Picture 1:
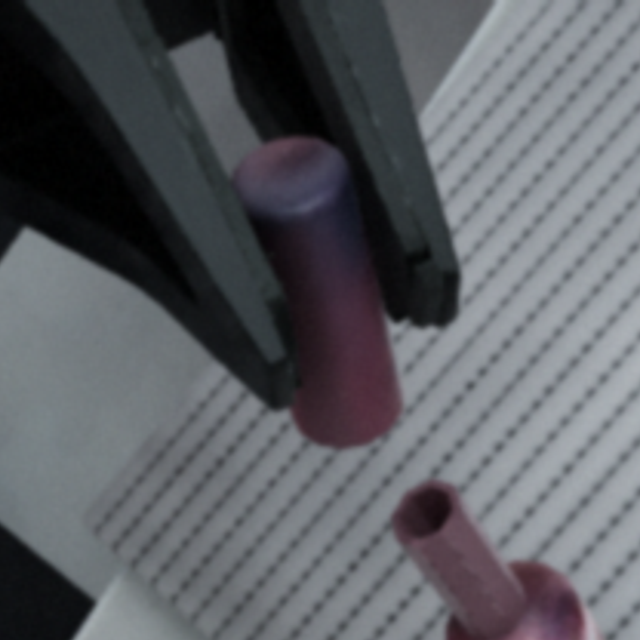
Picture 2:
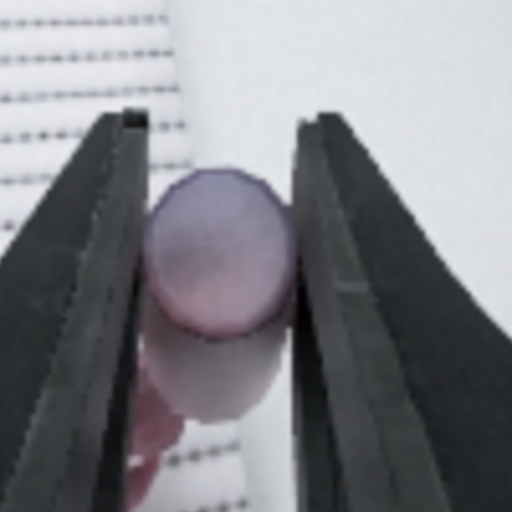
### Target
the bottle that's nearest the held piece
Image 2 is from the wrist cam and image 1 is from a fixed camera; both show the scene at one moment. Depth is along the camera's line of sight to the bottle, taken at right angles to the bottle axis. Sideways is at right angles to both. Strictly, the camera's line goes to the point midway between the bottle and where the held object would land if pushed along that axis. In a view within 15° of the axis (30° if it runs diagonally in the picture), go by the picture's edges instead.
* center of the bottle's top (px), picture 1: (425, 513)
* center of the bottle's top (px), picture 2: (146, 404)
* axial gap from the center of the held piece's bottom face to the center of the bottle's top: 27 mm
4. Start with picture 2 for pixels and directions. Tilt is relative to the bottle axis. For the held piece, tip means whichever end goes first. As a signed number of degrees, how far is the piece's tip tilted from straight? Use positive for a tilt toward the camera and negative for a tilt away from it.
-14°
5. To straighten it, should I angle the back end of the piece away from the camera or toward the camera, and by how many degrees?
Away from the camera, 14 degrees
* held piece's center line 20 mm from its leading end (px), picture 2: (217, 290)
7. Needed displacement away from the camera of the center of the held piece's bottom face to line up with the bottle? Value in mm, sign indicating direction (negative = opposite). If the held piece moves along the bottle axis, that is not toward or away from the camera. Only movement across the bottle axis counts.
-2
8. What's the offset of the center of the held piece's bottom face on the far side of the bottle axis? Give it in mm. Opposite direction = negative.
+2
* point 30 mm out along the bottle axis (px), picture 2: (217, 363)
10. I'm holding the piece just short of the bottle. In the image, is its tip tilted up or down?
Down
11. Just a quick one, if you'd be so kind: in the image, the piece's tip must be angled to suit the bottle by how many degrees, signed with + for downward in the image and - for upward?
-10°
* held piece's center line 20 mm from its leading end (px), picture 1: (315, 279)
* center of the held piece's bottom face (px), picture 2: (213, 341)
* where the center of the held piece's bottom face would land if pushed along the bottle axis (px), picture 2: (150, 381)
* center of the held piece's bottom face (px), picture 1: (349, 409)
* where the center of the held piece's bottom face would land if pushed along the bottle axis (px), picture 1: (431, 524)
